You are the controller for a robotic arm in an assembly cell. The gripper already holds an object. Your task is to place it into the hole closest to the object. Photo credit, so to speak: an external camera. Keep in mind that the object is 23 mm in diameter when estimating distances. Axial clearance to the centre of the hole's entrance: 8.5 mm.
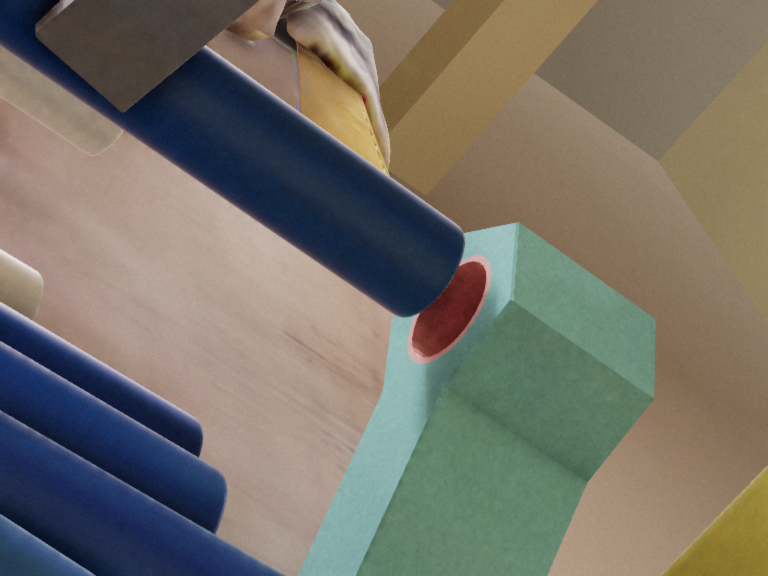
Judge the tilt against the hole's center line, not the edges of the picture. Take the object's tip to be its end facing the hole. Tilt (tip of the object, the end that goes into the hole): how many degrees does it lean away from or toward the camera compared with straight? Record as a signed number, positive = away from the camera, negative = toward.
2°
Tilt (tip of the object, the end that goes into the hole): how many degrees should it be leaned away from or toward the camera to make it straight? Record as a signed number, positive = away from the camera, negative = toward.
-2°
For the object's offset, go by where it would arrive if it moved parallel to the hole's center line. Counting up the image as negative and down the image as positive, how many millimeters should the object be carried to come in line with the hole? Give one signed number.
+4 mm
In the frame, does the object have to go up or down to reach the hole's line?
It has to go down in the frame.
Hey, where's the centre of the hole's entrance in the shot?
[448, 309]
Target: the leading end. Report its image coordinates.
[430, 272]
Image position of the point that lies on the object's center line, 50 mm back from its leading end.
[247, 145]
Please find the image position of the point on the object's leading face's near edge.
[450, 286]
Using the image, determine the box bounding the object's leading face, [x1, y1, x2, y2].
[393, 226, 467, 320]
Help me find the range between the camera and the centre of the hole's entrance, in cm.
50.9 cm
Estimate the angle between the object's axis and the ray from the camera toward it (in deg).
64 deg
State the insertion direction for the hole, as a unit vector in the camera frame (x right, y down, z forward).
[0.76, 0.51, 0.40]
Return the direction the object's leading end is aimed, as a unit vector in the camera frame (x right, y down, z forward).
[0.75, 0.51, 0.43]
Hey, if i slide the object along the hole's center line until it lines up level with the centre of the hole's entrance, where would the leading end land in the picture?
[460, 293]
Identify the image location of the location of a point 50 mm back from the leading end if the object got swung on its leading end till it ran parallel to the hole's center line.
[244, 144]
